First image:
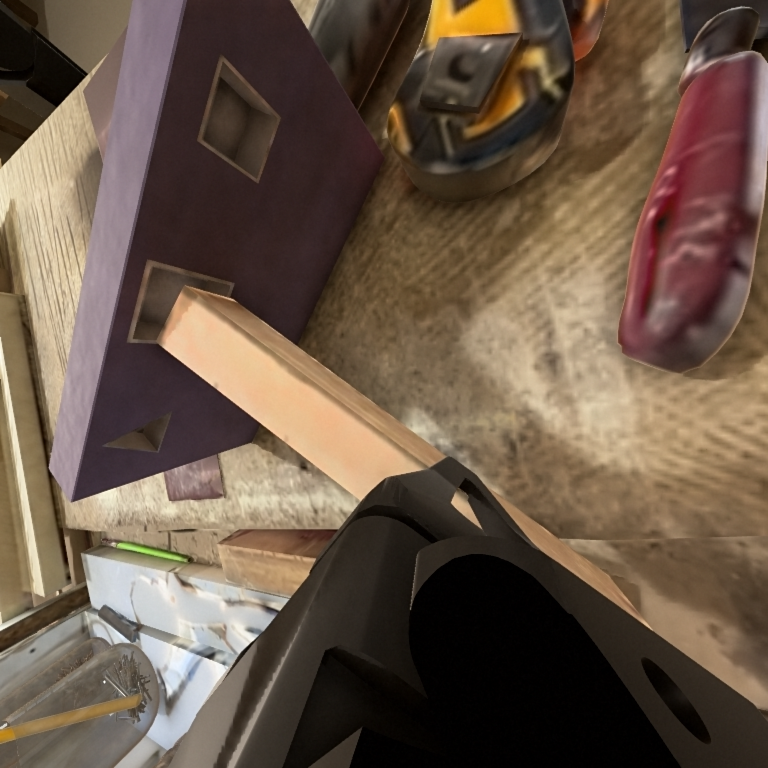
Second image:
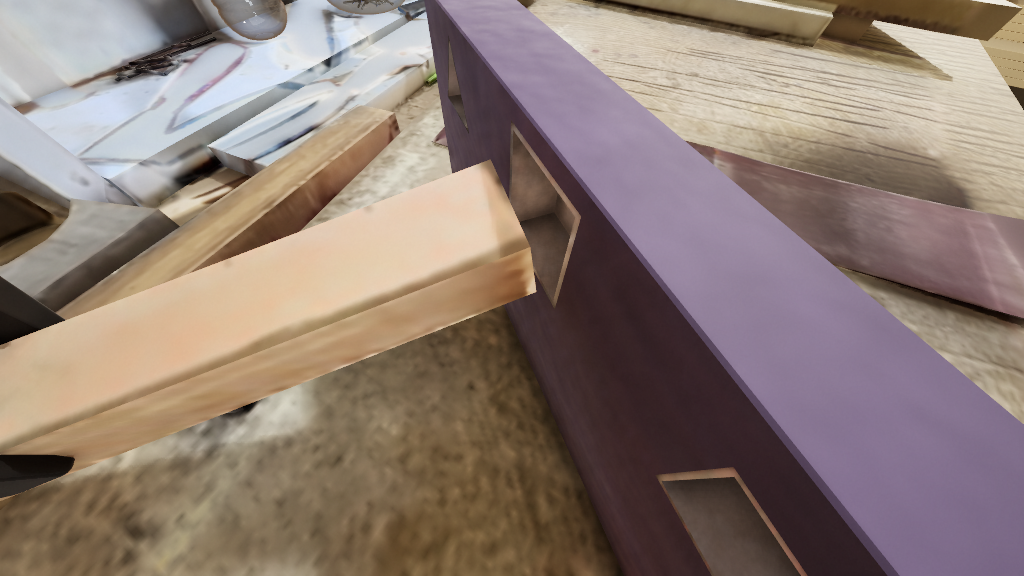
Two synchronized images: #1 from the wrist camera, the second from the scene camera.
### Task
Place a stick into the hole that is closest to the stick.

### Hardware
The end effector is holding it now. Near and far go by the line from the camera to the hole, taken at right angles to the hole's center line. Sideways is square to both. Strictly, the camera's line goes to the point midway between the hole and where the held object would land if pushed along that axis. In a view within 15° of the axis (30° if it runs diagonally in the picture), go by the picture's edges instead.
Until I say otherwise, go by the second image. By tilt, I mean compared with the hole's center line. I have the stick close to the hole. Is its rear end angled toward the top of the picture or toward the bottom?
Bottom

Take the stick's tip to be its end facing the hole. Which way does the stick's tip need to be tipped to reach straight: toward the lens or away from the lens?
Away from the lens, by 11°.

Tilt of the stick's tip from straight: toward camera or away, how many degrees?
Toward, 11°

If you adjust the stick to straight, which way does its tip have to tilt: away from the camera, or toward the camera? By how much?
Away from the camera, 11 degrees

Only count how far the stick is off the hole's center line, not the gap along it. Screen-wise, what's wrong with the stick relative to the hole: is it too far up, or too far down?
It's too far down on the screen.

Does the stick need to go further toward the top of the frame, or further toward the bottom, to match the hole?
Further toward the top

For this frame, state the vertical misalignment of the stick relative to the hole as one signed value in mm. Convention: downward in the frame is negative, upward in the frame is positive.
-1 mm

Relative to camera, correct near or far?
Near
